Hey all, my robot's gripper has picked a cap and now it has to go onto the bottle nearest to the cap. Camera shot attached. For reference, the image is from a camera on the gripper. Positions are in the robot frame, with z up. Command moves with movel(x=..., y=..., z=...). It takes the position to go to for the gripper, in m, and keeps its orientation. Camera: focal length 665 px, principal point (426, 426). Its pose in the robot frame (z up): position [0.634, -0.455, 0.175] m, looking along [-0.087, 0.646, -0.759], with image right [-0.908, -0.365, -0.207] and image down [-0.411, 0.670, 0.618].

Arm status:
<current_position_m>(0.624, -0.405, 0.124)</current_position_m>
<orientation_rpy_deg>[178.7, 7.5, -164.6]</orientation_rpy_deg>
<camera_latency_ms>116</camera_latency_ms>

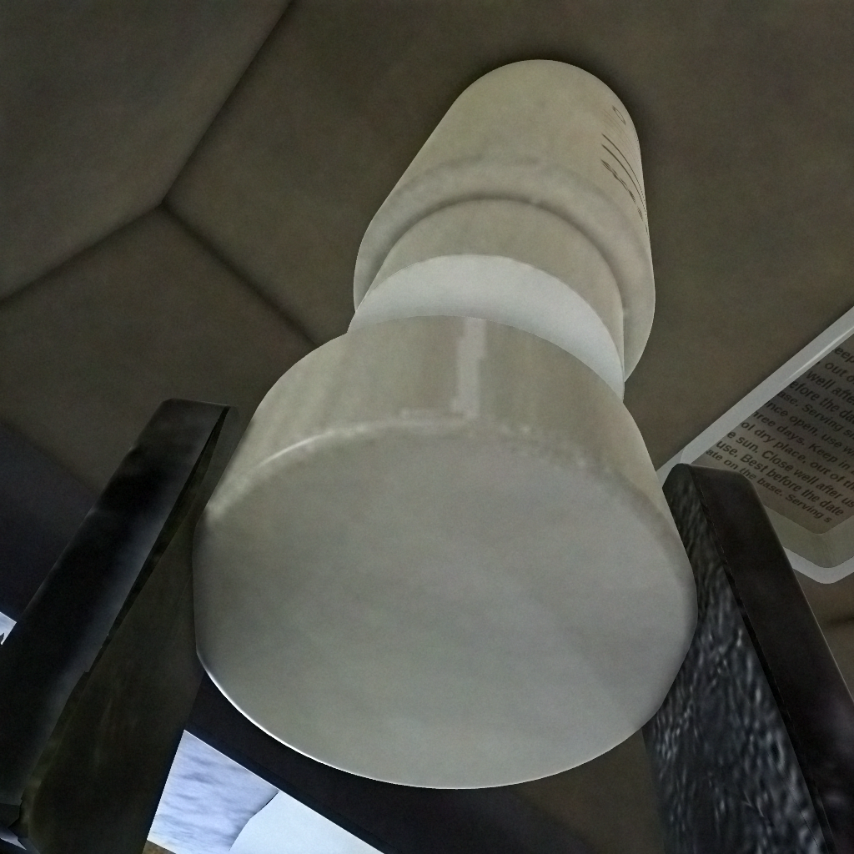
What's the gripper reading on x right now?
0.624 m
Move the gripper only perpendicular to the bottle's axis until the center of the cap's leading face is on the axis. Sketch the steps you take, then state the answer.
Now at (0.624, -0.405, 0.124)
Move by (-0.001, 0.002, 0.000)
x: 0.624 - 0.001 = 0.623
y: -0.405 + 0.002 = -0.403
z: 0.124 + 0.000 = 0.124
Answer: movel(x=0.623, y=-0.403, z=0.124)
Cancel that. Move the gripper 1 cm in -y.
movel(x=0.624, y=-0.415, z=0.124)
